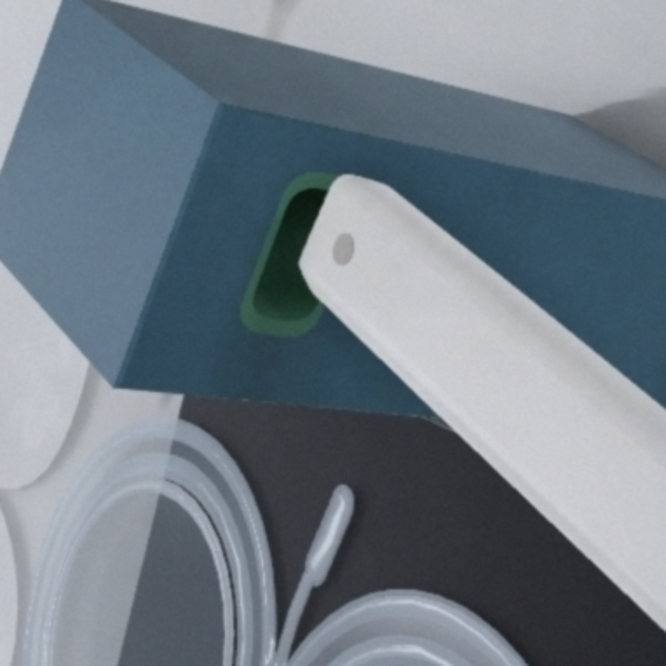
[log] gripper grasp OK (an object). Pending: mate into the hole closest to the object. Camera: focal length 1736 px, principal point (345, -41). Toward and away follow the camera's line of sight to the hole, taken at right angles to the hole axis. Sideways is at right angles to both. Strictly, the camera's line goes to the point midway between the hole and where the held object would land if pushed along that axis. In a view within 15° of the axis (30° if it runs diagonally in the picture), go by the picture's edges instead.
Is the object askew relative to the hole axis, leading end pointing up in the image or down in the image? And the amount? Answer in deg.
2° up

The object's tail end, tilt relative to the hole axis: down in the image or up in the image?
down

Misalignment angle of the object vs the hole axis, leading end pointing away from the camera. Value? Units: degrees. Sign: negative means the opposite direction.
1

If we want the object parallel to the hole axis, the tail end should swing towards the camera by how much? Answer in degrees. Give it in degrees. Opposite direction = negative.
-1

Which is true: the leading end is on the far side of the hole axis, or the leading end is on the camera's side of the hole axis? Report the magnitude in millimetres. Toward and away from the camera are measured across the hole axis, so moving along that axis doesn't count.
7.9 mm to the camera's side

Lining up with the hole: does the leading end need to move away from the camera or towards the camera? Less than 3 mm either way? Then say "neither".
away

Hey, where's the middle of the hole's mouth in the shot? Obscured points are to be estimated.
(302, 255)

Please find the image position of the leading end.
(330, 221)

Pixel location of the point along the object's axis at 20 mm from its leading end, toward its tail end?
(445, 322)

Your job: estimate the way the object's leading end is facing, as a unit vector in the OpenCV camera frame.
[-0.50, -0.31, 0.81]

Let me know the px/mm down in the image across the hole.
9.9

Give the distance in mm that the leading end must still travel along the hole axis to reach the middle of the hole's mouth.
9.1 mm

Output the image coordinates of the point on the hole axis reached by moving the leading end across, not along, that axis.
(350, 294)
